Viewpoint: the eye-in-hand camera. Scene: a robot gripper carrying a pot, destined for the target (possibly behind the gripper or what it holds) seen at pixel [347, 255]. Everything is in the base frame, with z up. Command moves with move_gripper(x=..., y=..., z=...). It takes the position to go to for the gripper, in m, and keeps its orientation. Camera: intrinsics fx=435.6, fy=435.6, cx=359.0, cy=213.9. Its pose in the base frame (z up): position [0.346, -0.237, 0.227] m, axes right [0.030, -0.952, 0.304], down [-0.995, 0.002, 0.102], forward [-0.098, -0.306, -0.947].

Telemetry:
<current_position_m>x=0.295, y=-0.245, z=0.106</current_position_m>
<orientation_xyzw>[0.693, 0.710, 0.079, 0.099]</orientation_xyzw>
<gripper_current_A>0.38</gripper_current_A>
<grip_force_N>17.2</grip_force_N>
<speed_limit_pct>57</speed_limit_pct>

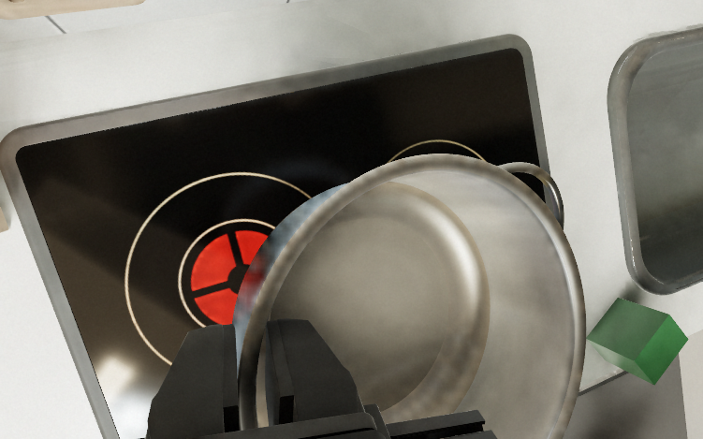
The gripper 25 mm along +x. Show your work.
Now at x=0.295, y=-0.245, z=0.106
Move by x=0.025, y=0.000, z=0.000
x: 0.295 + 0.025 = 0.320
y: -0.245 + 0.000 = -0.245
z: 0.106 + 0.000 = 0.106
=> move_gripper(x=0.320, y=-0.245, z=0.106)

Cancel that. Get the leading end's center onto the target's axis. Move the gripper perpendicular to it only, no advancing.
move_gripper(x=0.308, y=-0.254, z=0.106)
